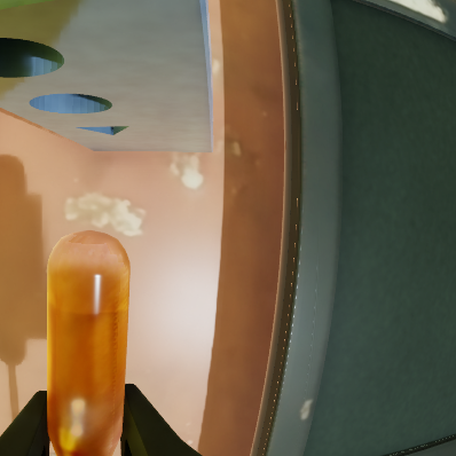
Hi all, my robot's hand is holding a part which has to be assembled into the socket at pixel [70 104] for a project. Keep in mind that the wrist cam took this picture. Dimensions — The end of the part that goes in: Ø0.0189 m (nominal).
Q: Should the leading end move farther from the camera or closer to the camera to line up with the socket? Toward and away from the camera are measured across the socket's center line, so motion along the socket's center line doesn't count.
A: farther
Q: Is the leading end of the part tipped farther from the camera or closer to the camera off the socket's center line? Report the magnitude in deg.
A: closer, 5°
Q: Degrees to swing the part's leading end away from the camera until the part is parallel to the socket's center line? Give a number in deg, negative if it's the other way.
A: +5
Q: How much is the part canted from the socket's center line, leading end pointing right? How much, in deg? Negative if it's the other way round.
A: -1
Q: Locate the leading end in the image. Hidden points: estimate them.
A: [89, 230]
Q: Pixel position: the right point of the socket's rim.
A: [112, 106]
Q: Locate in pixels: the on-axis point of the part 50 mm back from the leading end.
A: [85, 422]
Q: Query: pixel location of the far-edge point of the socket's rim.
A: [71, 113]
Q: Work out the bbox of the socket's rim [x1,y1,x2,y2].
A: [29, 93, 112, 113]
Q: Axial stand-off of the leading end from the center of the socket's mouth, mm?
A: 33 mm
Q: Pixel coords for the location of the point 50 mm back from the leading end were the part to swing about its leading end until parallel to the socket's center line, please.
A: [82, 430]
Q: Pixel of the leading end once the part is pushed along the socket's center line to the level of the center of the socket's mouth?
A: [93, 86]
